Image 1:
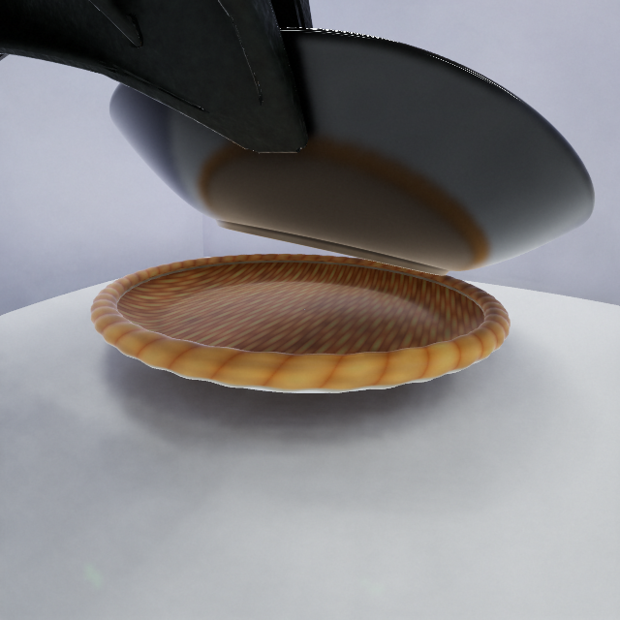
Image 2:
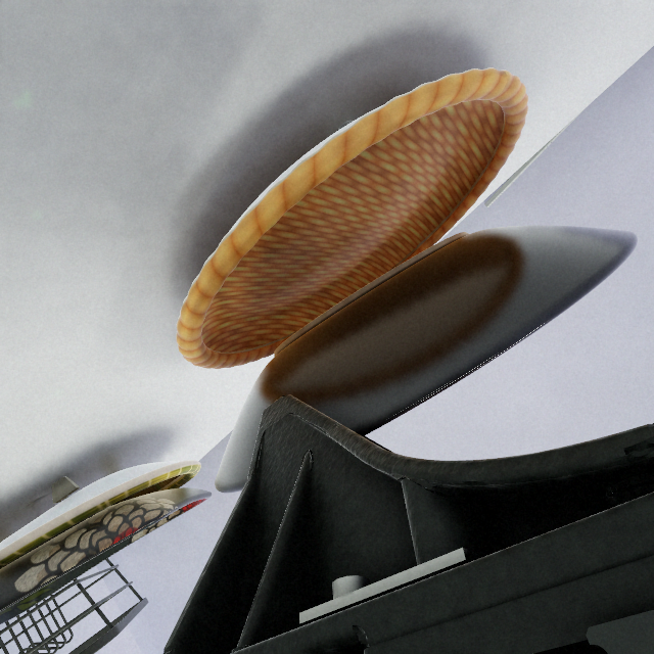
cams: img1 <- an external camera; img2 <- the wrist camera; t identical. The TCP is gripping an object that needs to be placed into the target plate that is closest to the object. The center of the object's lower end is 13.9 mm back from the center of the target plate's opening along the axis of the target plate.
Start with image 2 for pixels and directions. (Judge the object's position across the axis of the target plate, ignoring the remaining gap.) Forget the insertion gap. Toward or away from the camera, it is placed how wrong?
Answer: Too far away from the camera

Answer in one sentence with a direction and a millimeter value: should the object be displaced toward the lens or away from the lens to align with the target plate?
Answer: It should be displaced 9.3 mm toward the lens.

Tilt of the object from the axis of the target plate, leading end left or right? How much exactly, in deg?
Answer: Right, 5 degrees

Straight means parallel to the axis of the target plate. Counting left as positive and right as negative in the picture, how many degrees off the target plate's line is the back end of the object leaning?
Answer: 5°

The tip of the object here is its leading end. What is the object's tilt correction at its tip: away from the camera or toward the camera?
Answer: The tip needs 8° away from the camera.

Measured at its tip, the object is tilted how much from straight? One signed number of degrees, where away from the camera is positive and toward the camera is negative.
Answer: -8°

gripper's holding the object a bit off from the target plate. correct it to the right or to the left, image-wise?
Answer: to the right

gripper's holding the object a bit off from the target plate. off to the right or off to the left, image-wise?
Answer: to the left
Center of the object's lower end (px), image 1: (332, 247)
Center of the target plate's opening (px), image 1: (303, 276)
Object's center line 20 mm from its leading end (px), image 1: (341, 204)
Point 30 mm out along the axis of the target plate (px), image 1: (305, 210)
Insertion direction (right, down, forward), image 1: [-0.04, 0.96, 0.29]
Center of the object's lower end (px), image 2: (367, 294)
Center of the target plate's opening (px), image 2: (361, 256)
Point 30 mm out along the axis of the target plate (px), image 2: (401, 307)
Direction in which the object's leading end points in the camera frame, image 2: [-0.53, -0.85, 0.05]
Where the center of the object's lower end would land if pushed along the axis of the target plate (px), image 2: (350, 271)
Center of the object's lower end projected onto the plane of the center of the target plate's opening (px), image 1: (330, 277)

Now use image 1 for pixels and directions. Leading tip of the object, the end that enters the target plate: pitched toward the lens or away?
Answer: Toward the lens

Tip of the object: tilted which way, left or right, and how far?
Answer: 9° to the left

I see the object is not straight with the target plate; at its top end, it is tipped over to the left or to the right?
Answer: It is tipped to the right.
